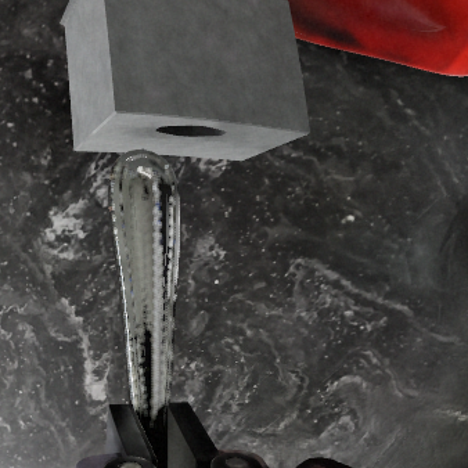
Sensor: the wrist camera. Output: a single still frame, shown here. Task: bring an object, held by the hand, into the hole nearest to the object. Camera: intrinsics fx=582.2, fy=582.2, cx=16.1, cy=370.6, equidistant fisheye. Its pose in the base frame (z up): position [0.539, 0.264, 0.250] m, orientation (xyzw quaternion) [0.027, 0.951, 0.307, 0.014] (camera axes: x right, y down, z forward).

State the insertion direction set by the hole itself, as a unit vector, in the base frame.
[0.00, -0.87, -0.49]
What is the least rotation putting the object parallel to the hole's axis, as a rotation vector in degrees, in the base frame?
[-7, -1, 2]
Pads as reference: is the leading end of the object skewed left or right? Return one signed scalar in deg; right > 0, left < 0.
1
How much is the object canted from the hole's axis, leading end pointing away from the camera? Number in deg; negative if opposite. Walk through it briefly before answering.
If it were straight, the object would be seen about 76° from end-on
It's seen about 68° from end-on
Its rear end leans 76 - 68 = 8° closer to the camera, so its leading end points farther from the camera
=> 8
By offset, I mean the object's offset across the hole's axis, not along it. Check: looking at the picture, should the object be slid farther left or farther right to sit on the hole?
Farther right
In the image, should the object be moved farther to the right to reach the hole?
Yes
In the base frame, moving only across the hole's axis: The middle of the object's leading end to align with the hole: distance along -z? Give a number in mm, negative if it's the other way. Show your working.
Move right ≈ 15.9 mm, along [-0.97, -0.11, 0.20]
Move farther from the camera ≈ 3.3 mm, along [-0.23, 0.47, -0.85]
z: 15.9 × 0.2 + 3.3 × -0.85 = 0.4 mm
=> -0.4
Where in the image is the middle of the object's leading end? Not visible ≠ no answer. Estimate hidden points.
[141, 150]
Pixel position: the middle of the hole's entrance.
[191, 131]
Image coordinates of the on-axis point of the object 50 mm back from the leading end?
[149, 314]
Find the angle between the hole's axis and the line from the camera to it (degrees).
74 degrees
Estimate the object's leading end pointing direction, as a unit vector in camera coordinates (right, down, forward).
[-0.01, -1.00, 0.01]
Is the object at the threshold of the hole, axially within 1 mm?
no
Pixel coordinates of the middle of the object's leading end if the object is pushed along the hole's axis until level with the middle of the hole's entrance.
[139, 131]
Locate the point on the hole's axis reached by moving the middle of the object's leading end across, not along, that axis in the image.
[193, 150]
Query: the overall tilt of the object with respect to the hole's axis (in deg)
7 degrees
